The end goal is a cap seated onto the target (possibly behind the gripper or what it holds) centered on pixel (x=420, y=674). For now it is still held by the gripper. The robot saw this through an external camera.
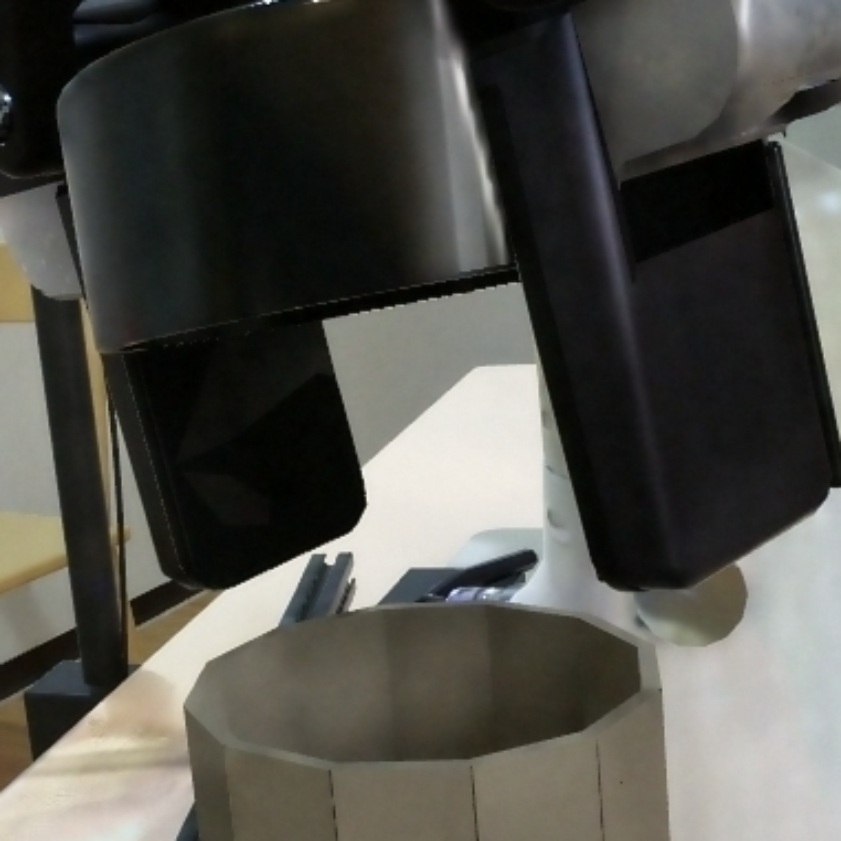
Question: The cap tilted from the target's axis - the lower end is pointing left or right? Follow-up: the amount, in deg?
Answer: 3° right
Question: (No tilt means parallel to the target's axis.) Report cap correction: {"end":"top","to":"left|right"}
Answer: {"end":"top","to":"right"}
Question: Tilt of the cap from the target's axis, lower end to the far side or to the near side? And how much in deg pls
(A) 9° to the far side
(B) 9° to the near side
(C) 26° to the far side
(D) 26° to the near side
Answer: B
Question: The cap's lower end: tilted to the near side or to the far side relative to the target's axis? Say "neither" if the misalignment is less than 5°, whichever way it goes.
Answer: Near side
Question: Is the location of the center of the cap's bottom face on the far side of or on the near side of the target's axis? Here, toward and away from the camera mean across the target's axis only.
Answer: Near side
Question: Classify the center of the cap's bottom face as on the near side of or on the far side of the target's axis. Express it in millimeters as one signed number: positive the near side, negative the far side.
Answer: 1.6
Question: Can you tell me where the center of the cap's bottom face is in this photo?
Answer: (375, 315)
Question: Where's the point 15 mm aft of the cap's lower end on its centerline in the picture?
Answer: (348, 121)
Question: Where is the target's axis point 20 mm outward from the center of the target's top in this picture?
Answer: (399, 440)
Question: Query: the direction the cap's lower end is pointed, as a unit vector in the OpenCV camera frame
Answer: [0.15, 0.99, 0.08]
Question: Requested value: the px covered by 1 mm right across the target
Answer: 12.2
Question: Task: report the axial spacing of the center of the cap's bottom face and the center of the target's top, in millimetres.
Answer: 30.5
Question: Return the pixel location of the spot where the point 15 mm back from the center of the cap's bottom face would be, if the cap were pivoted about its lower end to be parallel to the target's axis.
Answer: (358, 119)
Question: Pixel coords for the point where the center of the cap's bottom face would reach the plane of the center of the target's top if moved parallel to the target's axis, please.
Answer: (408, 682)
